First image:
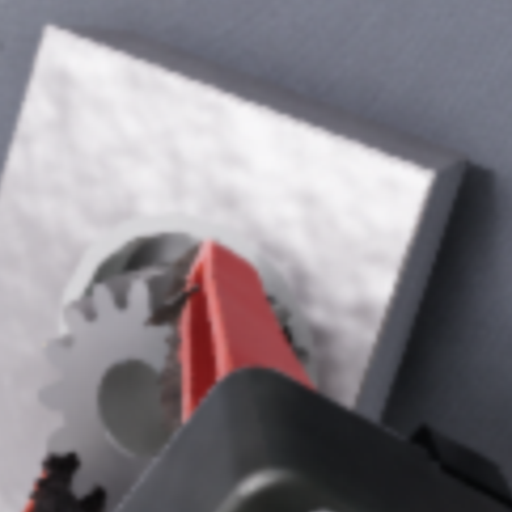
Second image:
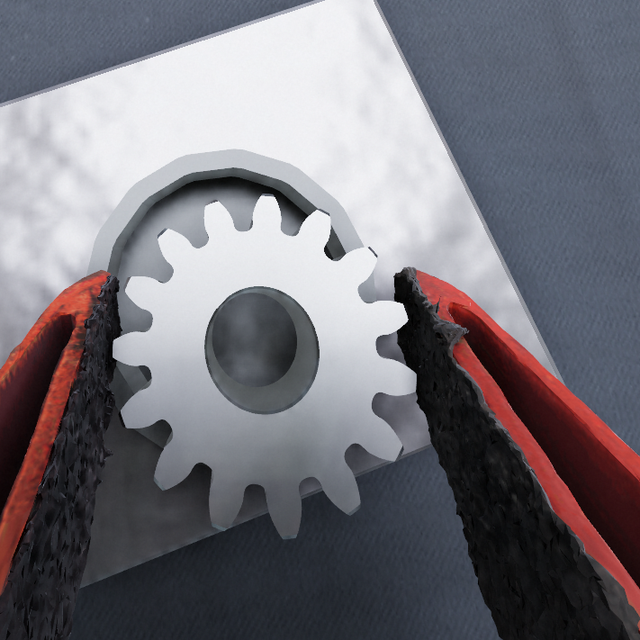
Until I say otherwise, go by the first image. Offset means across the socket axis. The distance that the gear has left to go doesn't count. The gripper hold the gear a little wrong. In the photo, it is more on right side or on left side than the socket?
Right side
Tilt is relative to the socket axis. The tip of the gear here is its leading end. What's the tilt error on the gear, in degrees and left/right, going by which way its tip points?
5° right
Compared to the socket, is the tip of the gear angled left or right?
Right.
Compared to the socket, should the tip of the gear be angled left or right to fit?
Left.
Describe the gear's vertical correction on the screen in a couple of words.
Move it up
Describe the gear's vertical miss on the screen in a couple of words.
Too far down
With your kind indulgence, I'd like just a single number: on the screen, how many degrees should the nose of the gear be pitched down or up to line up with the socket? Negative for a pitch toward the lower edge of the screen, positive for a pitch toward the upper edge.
+2°
